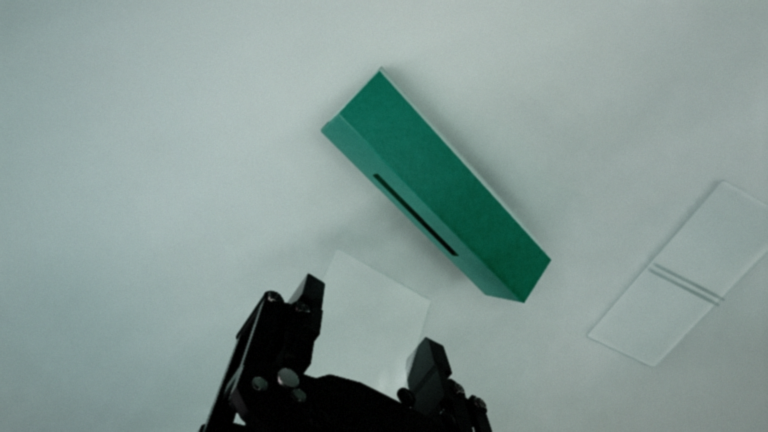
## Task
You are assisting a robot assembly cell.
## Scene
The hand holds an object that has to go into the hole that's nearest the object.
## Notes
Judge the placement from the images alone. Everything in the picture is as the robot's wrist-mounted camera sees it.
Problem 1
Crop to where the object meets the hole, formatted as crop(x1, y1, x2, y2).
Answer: crop(240, 132, 540, 432)
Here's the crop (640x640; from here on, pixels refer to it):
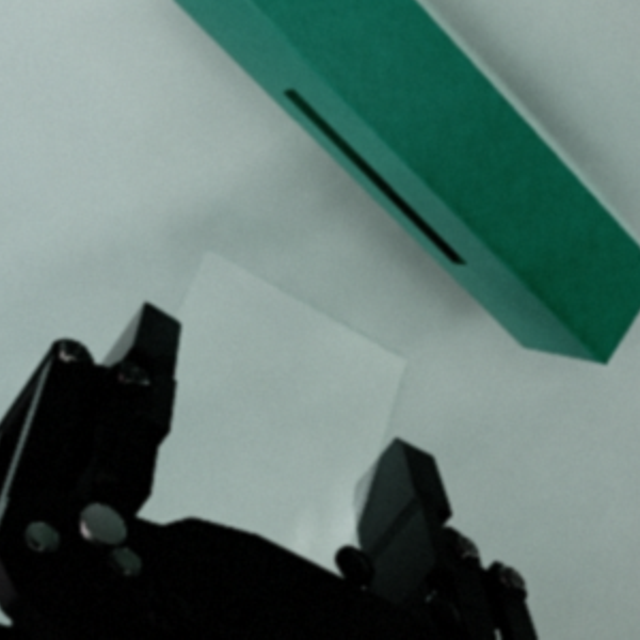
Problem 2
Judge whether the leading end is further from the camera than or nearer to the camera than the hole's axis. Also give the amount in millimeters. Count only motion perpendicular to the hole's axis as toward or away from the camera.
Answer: Further, 7.3 mm
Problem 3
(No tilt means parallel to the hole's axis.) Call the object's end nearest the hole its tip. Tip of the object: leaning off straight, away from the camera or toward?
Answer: Away
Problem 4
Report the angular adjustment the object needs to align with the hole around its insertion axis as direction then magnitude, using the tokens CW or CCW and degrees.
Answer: CW 6.6
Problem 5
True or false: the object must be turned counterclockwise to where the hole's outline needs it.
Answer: False
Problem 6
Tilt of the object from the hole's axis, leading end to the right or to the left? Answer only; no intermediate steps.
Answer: Left
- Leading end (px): (311, 304)
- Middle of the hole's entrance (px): (377, 180)
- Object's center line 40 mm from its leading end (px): (240, 489)
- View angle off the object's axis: 66.4 deg
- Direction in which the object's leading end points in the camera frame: [0.33, -0.79, 0.51]
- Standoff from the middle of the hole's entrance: 28.0 mm
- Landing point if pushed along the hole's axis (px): (388, 204)
